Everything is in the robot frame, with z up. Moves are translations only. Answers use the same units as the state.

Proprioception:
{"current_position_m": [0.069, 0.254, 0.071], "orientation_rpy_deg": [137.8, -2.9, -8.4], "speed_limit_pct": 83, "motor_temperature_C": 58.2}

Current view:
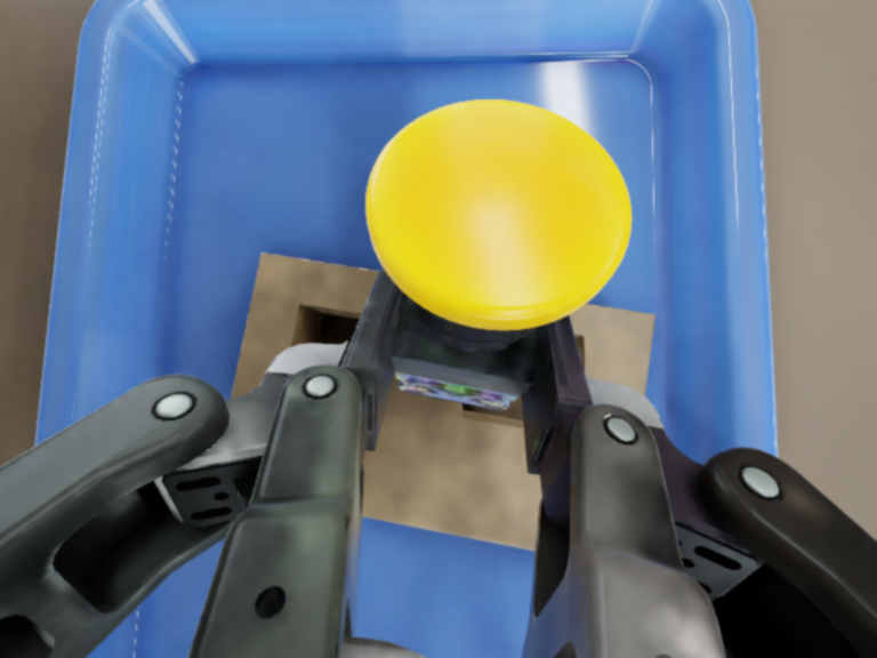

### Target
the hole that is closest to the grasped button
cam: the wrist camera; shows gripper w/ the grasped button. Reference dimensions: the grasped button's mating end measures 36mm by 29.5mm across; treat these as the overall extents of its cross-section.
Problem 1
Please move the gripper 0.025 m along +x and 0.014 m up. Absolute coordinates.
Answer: [0.094, 0.254, 0.085]
